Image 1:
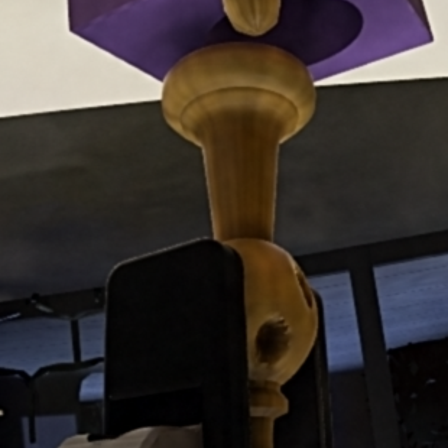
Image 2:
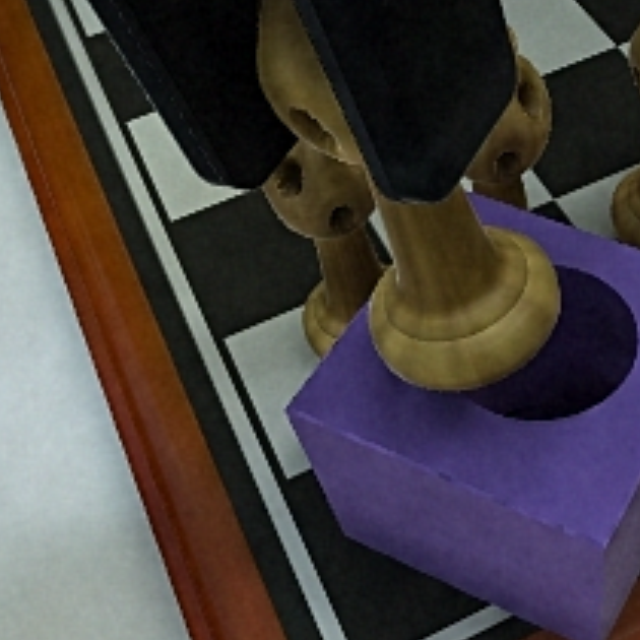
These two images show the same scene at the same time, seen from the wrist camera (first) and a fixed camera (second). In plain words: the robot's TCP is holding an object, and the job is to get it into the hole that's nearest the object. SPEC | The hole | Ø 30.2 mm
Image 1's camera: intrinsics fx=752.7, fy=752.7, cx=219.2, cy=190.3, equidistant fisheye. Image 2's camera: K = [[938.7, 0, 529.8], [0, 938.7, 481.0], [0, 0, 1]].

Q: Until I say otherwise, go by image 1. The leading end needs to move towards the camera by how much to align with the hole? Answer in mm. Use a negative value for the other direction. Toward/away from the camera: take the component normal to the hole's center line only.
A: -3

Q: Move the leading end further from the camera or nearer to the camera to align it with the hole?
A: further

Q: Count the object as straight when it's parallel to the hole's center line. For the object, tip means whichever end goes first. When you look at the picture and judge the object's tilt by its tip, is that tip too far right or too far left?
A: The tip is too far right.

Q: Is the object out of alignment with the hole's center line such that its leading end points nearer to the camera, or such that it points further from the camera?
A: further

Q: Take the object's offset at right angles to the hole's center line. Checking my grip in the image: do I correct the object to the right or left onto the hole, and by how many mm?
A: Right, 10 mm

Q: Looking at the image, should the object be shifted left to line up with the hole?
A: No
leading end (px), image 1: (238, 84)
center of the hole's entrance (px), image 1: (284, 36)
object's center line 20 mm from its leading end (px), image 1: (241, 185)
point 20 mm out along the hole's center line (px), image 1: (303, 134)
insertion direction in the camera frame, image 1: [-0.14, -0.95, 0.29]
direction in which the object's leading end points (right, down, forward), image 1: [-0.02, -0.90, 0.44]
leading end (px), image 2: (469, 320)
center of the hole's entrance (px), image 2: (539, 338)
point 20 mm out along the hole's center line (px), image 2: (533, 245)
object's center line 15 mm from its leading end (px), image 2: (437, 242)
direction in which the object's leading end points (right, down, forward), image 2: [0.22, 0.54, 0.81]
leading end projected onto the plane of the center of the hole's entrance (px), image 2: (476, 361)
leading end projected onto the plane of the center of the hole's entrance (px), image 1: (230, 37)
